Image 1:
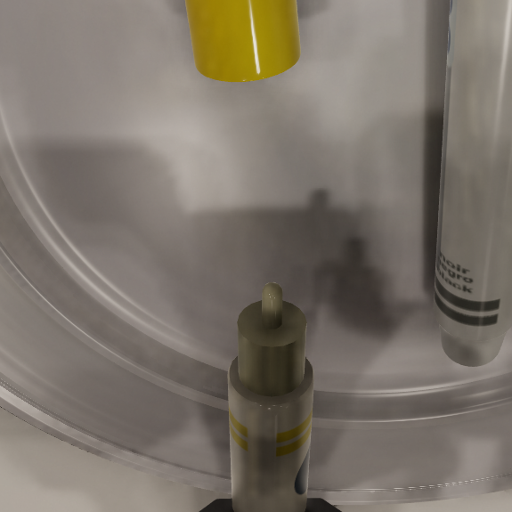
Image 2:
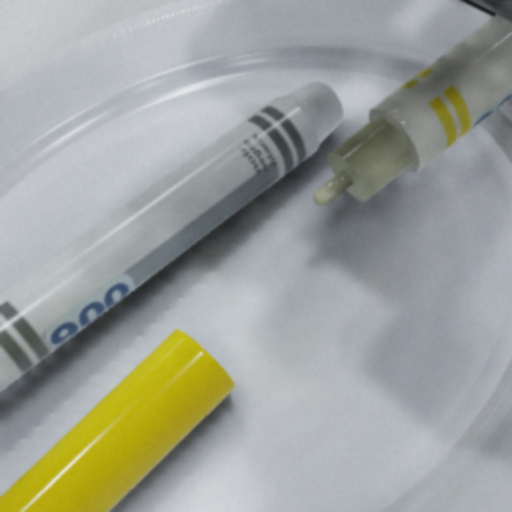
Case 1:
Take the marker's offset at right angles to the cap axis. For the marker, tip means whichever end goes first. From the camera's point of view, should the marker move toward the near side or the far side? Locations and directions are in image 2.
Toward the far side.

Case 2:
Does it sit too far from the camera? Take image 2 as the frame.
No.

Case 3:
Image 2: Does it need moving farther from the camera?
Yes.

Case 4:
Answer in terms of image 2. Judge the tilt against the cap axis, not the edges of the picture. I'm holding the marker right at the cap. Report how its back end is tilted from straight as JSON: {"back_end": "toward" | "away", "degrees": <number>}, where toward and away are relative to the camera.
{"back_end": "toward", "degrees": 3.1}

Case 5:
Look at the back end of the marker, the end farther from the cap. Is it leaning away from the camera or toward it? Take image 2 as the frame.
Toward it

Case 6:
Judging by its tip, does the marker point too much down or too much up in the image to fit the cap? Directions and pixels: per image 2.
up

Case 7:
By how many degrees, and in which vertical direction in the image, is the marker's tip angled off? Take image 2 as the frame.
5.3° up

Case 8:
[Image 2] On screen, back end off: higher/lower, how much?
Lower, 5.3°

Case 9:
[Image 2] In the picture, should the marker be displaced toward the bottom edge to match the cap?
Yes
